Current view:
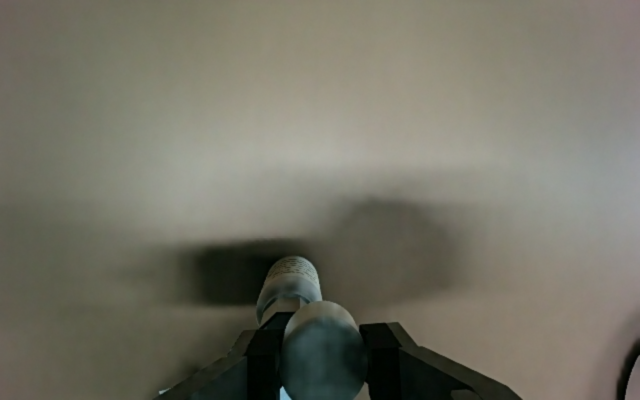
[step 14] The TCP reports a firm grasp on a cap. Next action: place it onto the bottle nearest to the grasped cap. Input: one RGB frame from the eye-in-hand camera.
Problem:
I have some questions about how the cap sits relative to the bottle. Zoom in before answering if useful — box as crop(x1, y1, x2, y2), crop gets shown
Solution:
crop(200, 210, 390, 400)
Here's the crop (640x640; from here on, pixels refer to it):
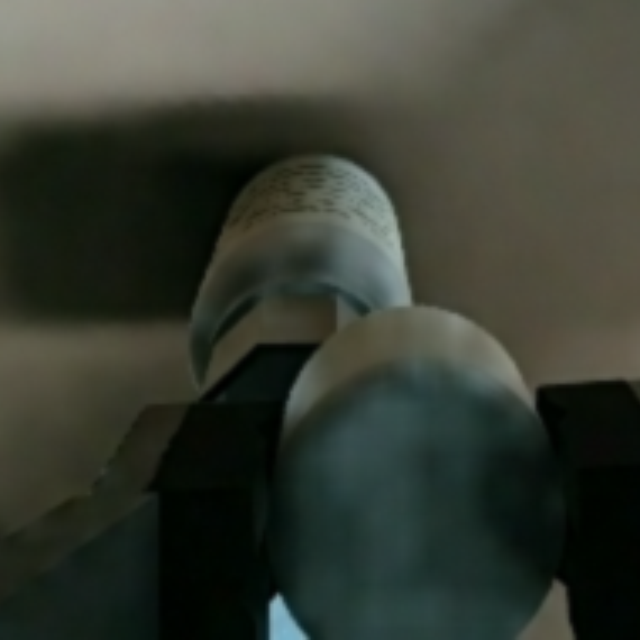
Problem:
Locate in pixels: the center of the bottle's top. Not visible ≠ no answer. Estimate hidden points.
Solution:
(294, 433)
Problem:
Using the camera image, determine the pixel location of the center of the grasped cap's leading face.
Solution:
(408, 435)
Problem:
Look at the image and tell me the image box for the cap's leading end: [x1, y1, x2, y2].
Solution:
[281, 304, 533, 571]
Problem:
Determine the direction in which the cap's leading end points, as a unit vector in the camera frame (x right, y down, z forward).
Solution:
[-0.06, 0.09, 0.99]
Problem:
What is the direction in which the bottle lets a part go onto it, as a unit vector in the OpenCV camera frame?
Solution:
[-0.10, -0.06, 0.99]
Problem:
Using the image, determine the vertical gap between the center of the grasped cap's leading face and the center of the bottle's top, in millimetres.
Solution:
2.9 mm
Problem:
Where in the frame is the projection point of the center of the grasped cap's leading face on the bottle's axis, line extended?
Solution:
(293, 452)
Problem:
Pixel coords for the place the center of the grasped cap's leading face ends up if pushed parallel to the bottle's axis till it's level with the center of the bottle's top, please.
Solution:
(406, 417)
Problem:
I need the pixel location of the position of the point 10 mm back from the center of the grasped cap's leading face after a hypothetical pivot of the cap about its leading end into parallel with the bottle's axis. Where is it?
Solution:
(418, 509)
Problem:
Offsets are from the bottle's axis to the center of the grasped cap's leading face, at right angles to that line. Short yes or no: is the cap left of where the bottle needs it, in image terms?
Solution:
No
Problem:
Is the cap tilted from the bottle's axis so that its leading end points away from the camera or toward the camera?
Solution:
away
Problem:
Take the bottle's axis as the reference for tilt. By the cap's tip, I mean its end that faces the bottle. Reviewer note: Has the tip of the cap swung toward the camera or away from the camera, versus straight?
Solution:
The tip has swung 9° away from the camera.
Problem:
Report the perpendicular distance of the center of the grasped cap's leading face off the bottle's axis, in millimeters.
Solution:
13.5 mm
